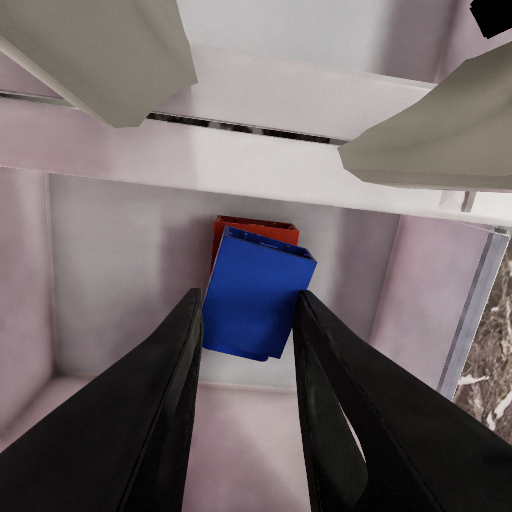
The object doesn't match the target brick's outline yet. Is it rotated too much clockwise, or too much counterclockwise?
It's rotated too much clockwise.
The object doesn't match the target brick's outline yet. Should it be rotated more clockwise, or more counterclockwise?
It should be rotated more counterclockwise.
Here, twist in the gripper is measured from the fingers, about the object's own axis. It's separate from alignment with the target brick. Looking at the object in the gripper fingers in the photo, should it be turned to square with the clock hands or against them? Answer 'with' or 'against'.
against
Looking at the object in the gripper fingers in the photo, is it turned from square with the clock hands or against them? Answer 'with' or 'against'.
with
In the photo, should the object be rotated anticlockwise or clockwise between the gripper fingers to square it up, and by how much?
It should be rotated 15° anticlockwise between the fingers.
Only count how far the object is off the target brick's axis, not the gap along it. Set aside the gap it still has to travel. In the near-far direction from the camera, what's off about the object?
It's too far from the camera.
